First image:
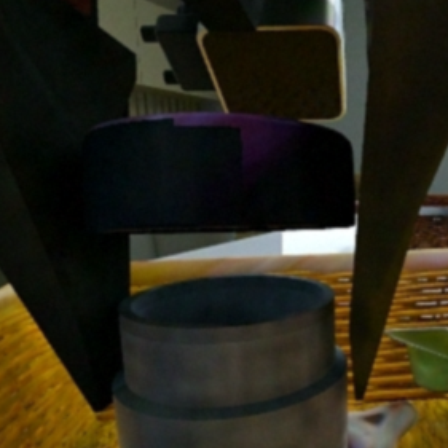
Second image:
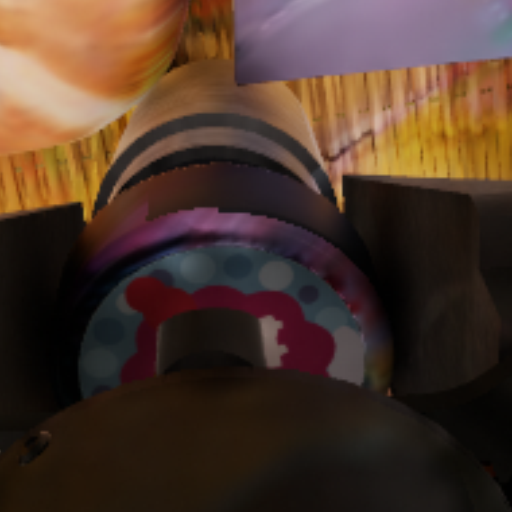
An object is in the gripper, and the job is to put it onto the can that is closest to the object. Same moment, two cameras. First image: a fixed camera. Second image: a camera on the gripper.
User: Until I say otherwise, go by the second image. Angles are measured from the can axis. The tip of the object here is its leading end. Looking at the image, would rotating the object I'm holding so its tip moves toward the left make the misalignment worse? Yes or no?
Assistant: Yes
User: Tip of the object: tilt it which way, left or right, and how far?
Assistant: 2° to the right
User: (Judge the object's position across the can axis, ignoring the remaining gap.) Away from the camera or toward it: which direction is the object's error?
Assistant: Away from the camera.
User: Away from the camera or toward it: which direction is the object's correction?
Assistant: Toward the camera.
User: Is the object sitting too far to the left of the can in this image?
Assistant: No
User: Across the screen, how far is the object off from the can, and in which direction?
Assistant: 0.8 mm to the right
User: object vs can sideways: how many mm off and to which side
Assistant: 0.8 mm, right
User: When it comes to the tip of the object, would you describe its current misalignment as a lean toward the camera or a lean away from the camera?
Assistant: Toward
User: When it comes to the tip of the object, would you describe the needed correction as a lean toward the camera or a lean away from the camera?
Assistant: Away
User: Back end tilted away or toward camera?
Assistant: away
